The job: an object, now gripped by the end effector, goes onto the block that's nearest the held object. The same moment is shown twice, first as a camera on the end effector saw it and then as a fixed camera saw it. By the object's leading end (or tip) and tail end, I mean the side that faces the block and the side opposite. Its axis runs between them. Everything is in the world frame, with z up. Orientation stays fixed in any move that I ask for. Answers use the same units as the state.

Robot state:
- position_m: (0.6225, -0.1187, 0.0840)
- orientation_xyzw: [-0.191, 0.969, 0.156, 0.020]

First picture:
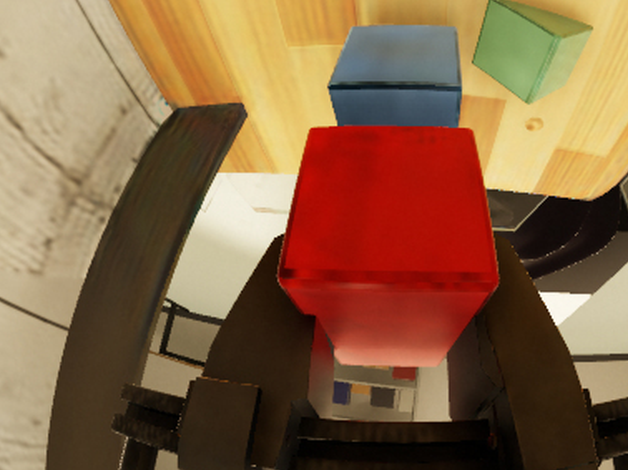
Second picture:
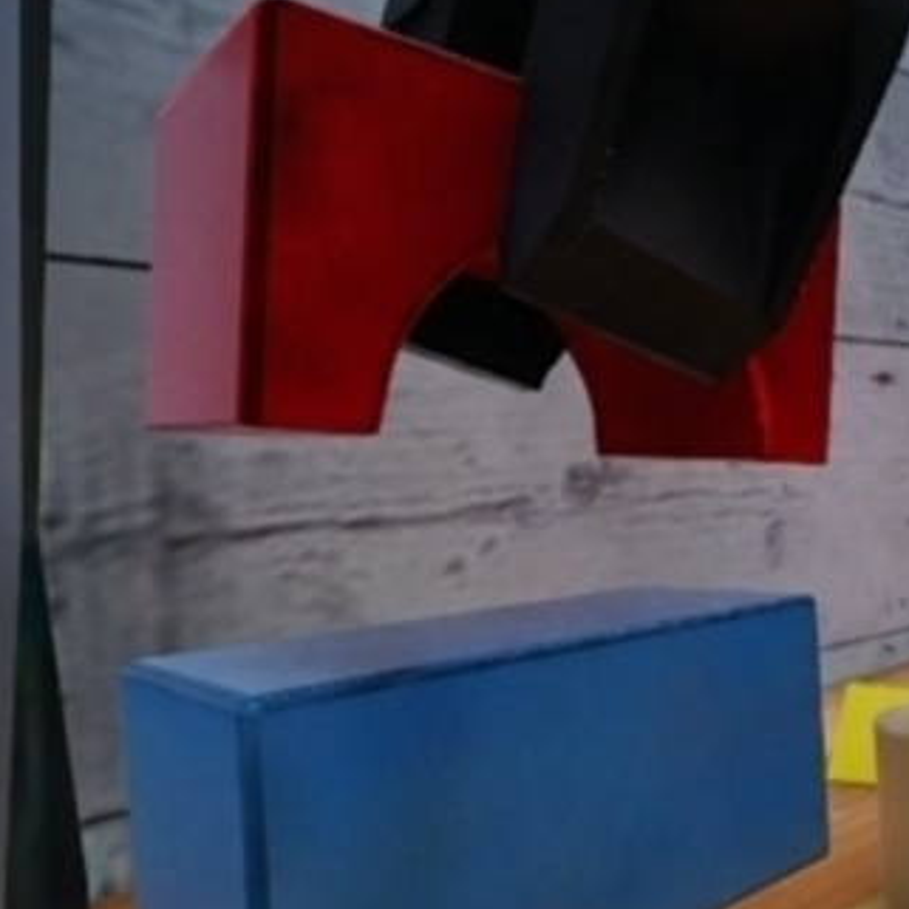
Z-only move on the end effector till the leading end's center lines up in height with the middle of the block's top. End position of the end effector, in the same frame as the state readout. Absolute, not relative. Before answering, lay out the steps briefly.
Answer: Now at (0.6225, -0.1187, 0.0840)
Move by (0.0000, 0.0000, -0.0167)
x: 0.6225 + 0.0000 = 0.6225
y: -0.1187 + 0.0000 = -0.1187
z: 0.0840 - 0.0167 = 0.0673
Answer: (0.6225, -0.1187, 0.0673)

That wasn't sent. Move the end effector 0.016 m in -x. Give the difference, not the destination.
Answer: (-0.0160, 0.0000, 0.0000)
